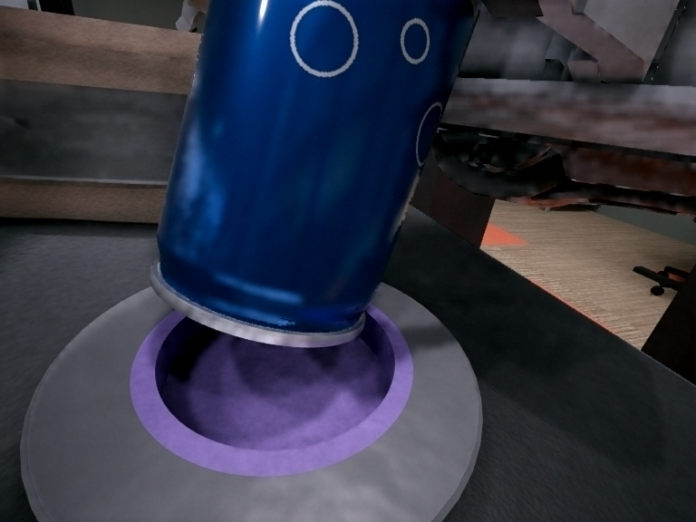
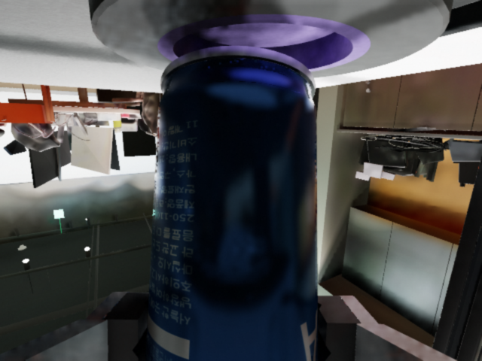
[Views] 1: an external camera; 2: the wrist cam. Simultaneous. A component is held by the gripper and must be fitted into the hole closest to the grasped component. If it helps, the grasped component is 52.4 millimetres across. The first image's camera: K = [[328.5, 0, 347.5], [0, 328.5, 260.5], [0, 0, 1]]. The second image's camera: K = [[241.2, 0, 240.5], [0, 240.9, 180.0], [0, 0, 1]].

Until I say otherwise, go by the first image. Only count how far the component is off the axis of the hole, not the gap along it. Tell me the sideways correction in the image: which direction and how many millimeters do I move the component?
Right, 5 mm
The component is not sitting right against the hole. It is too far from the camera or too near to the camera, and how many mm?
Too far from the camera, by 6 mm.
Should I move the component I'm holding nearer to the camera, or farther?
I should move it nearer.
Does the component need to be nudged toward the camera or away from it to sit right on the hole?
Toward it
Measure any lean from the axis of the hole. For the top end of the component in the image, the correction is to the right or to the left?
left
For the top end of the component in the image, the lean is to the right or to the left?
right
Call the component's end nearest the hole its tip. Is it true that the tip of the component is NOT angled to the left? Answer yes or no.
no
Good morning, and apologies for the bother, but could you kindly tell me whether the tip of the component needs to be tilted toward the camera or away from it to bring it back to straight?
Away
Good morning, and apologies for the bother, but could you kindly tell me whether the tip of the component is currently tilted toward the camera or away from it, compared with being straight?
Toward
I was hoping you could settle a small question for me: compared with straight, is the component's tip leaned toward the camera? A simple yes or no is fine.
Yes
